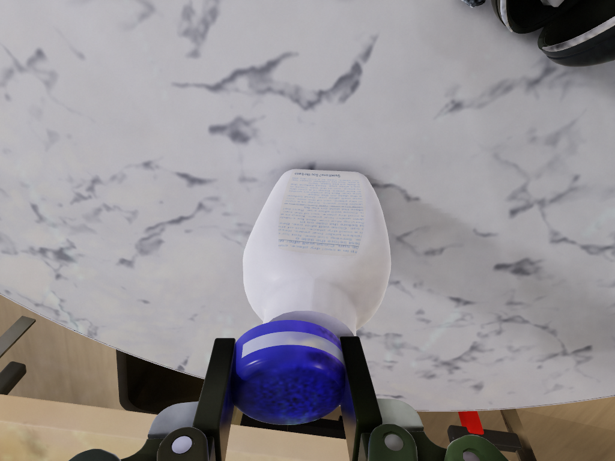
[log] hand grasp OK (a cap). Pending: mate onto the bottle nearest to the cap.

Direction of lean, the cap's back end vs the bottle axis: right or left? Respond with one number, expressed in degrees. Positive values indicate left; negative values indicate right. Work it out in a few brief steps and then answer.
Leading end at [288, 356]
10 mm back along its center line: [288, 381]
If it were straight, that would be at [284, 379]
The difference has a component of 3.7 px right
At about 2.95 px/mm, that's 3.7 / 2.95 = 1.3 mm
Its back end leans asin(1.3 / 10) = 7° that way, so its leading end points left
=> -7
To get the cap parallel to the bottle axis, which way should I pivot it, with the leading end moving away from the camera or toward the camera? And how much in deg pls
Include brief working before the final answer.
Leading end at [288, 356]
10 mm back along its center line: [288, 381]
If it were straight, that would be at [284, 379]
The difference has a component of 1.8 px away from the camera
At about 1.97 px/mm, that's 1.8 / 1.97 = 0.9 mm
Its back end leans asin(0.9 / 10) = 5° that way, so its leading end points toward the camera
=> Away, 5 degrees
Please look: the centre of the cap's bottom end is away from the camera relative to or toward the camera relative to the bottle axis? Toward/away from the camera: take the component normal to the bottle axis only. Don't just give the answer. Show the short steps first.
Leading end at [288, 356], bottle at [307, 348]
Gap along the axis ≈ 4.0 mm
Pushed straight on, it lands at [289, 347]
Its miss has a component of 1.8 px away from the camera
Scale that way ≈ 1.92 px/mm
Offset = 1.8 / 1.92 = 0.9 mm
=> Away
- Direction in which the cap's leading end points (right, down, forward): [-0.04, -0.58, 0.81]
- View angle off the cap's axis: 54 degrees
